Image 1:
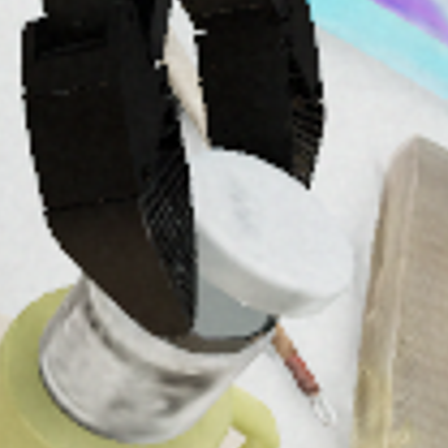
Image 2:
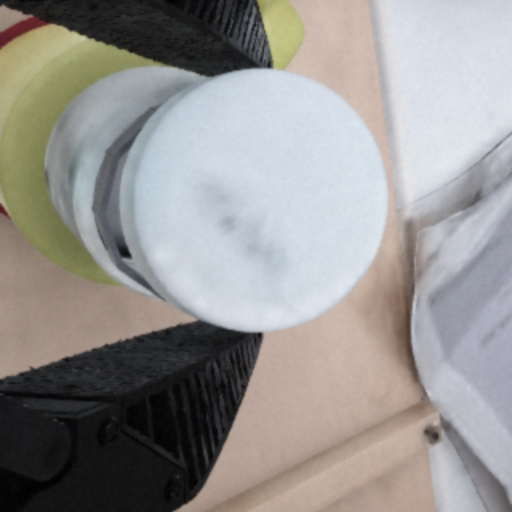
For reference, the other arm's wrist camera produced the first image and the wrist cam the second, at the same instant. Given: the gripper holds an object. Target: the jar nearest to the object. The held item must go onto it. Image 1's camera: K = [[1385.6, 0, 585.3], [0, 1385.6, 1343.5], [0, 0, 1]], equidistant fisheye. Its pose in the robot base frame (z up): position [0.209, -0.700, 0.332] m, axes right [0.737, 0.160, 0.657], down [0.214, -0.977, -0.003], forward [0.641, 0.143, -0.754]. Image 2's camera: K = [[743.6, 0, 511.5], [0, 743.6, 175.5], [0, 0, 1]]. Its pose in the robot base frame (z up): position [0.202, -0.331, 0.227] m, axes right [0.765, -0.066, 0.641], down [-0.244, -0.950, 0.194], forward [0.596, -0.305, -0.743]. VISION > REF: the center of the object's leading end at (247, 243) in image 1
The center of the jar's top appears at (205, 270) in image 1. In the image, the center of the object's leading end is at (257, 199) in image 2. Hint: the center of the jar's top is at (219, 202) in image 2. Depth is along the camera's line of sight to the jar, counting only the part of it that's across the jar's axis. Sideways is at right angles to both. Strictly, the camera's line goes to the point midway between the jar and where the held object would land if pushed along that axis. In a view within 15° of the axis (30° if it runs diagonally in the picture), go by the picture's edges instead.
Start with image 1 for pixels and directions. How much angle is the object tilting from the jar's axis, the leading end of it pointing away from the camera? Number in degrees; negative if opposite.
-12
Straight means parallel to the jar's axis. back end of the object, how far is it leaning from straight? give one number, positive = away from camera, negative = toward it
+12°
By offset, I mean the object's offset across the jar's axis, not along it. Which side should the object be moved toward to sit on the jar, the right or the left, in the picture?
left
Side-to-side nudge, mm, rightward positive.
-4.1 mm
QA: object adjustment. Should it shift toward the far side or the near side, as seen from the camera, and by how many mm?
Near side, 3.6 mm
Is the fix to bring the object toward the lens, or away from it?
Toward the lens, 3.6 mm.
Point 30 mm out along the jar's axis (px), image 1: (259, 208)
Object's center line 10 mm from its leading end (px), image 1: (270, 220)
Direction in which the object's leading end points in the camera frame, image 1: [-0.72, 0.18, 0.67]
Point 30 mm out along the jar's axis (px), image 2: (267, 233)
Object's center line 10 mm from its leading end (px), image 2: (276, 199)
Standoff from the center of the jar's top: 14.3 mm
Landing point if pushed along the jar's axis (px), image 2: (235, 186)
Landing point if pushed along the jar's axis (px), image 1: (222, 271)
